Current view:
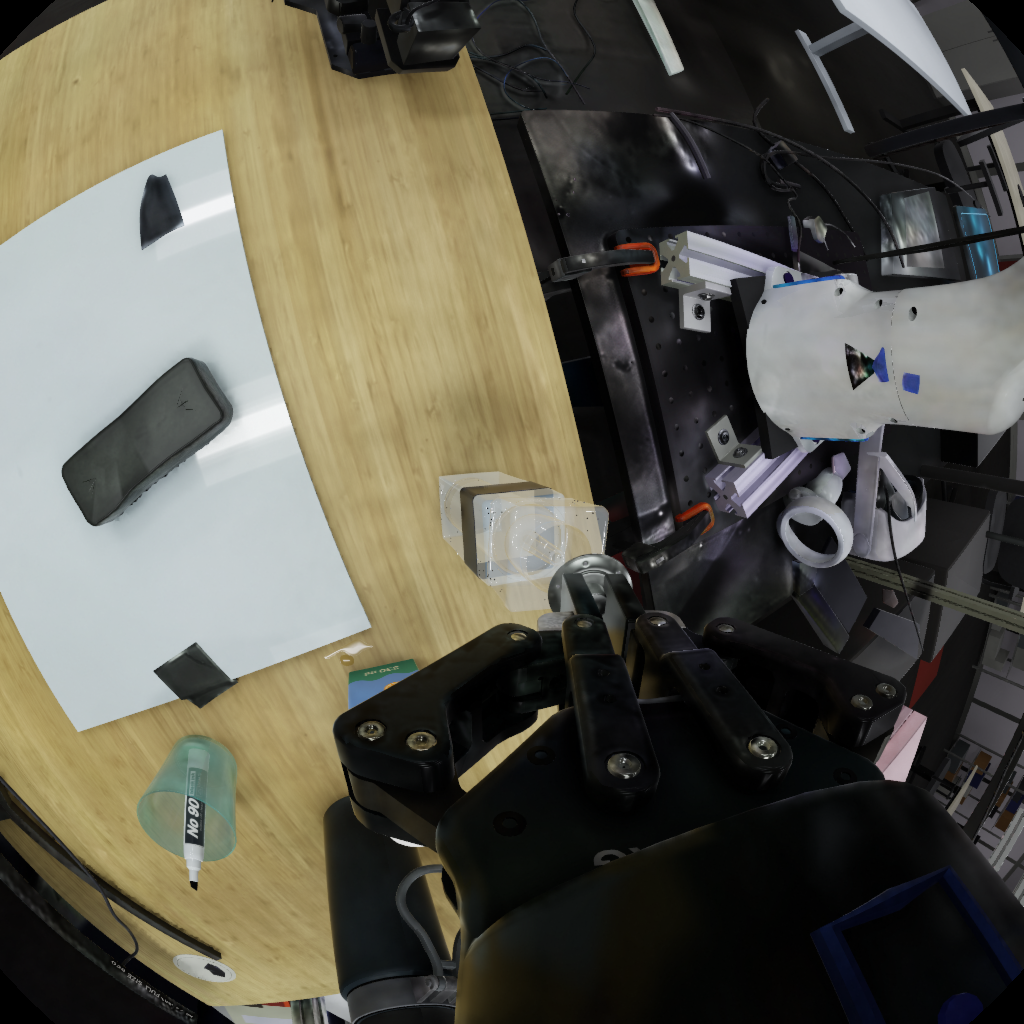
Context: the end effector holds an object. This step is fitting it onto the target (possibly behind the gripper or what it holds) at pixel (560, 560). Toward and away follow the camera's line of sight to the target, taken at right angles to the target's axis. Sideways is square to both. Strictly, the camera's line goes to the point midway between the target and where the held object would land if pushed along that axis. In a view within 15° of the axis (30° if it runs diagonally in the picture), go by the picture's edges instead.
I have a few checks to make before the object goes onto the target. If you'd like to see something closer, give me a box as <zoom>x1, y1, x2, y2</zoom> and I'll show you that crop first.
<zoom>420, 410, 670, 660</zoom>
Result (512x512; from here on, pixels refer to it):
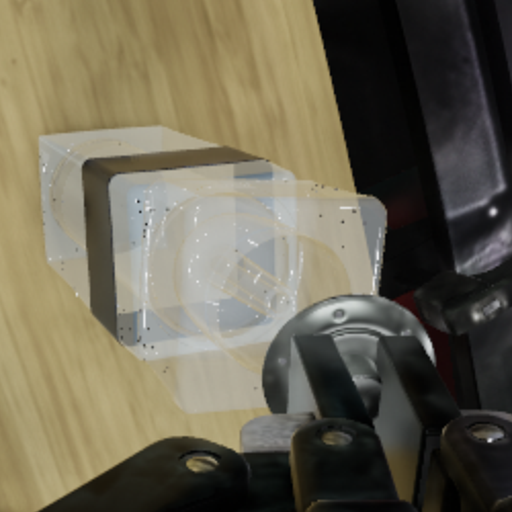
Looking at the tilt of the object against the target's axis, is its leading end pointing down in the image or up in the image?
Up
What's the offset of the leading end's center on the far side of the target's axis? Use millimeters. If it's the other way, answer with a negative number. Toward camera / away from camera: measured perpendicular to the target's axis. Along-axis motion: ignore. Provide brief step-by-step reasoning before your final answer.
Leading end at (349, 373), target at (287, 307)
Gap along the axis ≈ 34.5 mm
Pushed straight on, it lands at (270, 320)
Its miss has a component of 6.6 px closer to the camera
Scale that way ≈ 4.1 px/mm
Offset = 6.6 / 4.1 = 1.6 mm
So: -1.6
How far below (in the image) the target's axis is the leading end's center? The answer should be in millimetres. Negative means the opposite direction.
4.2
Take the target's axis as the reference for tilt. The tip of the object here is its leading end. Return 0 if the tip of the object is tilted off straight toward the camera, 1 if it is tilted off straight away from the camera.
1
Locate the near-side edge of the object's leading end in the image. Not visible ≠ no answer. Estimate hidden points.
(283, 324)
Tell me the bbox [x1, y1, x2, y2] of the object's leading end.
[262, 293, 434, 447]
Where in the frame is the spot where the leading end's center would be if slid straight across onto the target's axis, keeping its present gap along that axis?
(368, 358)
